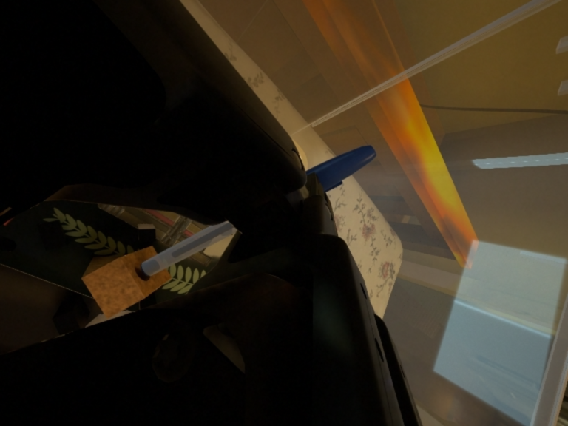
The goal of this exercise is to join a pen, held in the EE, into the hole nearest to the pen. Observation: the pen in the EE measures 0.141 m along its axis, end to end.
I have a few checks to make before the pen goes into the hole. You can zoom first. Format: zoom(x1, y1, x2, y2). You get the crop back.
zoom(90, 210, 190, 310)
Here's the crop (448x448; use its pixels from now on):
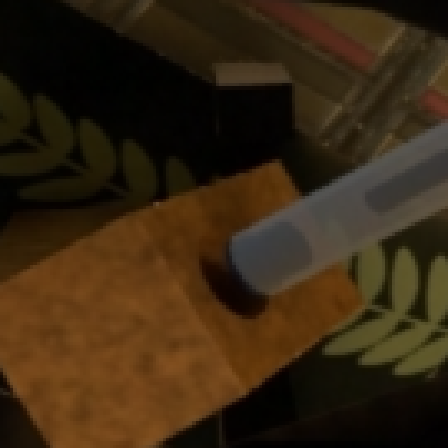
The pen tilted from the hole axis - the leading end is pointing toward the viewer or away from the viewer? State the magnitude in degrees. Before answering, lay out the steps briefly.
If it were straight, the pen would be seen about 57° from end-on
It's seen about 40° from end-on
Its rear end leans 57 - 40 = 17° toward the viewer, so its leading end points away from the viewer
=> away, 17 degrees
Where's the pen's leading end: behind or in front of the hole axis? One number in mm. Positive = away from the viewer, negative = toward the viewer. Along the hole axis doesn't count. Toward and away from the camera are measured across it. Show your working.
Leading end at (245,268), hole at (234,273)
Gap along the axis ≈ 3.1 mm
Pushed straight in, it lands at (225,280)
Its miss has a component of 10.9 px toward the viewer
Scale that way ≈ 5.06 px/mm
Offset = 10.9 / 5.06 = 2.2 mm
=> -2.2
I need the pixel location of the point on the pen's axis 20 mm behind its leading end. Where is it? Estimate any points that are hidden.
(353,212)
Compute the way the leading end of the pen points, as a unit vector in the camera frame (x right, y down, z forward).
[-0.86, 0.43, 0.27]
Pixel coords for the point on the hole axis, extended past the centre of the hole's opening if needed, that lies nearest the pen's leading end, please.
(254,262)
